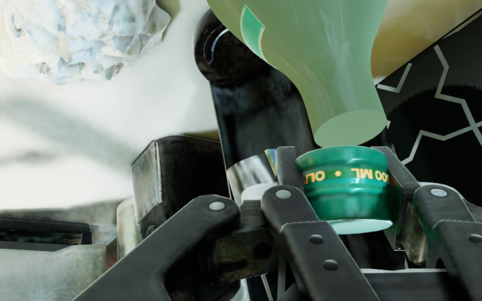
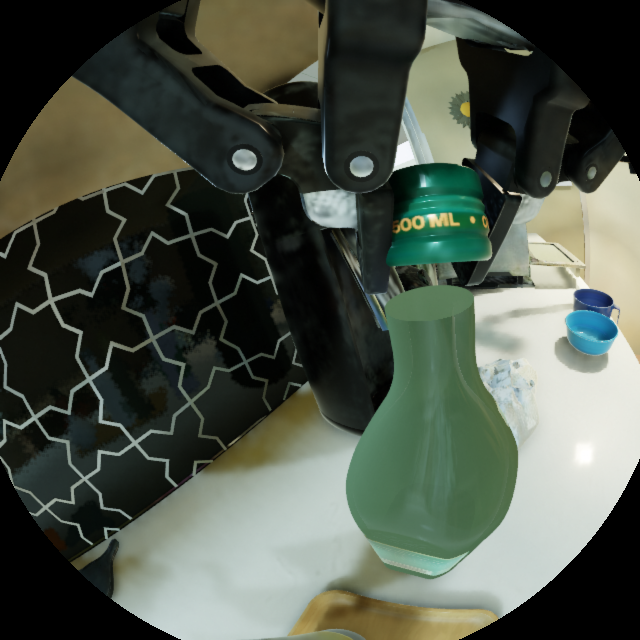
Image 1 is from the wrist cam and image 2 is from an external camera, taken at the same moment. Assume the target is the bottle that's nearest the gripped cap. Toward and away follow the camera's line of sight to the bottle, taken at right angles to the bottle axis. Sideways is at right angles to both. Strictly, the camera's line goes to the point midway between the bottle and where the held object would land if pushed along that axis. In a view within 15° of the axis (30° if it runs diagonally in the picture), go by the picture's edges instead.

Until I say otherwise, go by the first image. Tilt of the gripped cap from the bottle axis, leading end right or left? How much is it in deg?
10.9 degrees right

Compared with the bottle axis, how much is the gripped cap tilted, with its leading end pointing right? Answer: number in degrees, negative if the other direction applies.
10.9

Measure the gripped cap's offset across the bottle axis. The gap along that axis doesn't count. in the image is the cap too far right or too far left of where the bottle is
too far left

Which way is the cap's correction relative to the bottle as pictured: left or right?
Right

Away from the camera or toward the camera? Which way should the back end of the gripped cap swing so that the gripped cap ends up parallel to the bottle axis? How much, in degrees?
7.0 degrees toward

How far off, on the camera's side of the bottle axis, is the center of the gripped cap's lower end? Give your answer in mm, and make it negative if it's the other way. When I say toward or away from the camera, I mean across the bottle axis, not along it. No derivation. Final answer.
-1

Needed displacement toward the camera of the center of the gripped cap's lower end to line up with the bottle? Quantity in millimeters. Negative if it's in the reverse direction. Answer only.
1
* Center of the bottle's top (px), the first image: (350, 130)
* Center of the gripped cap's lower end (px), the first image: (339, 159)
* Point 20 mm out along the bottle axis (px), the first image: (366, 182)
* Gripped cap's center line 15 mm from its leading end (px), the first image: (342, 202)
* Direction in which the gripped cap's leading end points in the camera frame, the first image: [-0.01, -0.94, 0.33]
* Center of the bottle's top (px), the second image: (428, 300)
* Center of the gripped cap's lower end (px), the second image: (438, 262)
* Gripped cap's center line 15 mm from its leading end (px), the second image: (430, 209)
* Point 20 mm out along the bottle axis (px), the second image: (415, 226)
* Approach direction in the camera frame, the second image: [0.29, 0.90, 0.34]
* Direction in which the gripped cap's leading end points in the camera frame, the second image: [0.14, 0.97, 0.19]
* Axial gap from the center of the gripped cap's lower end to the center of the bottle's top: 9 mm
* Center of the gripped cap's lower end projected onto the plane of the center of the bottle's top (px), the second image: (442, 292)
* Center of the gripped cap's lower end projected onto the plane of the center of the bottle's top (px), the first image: (332, 137)
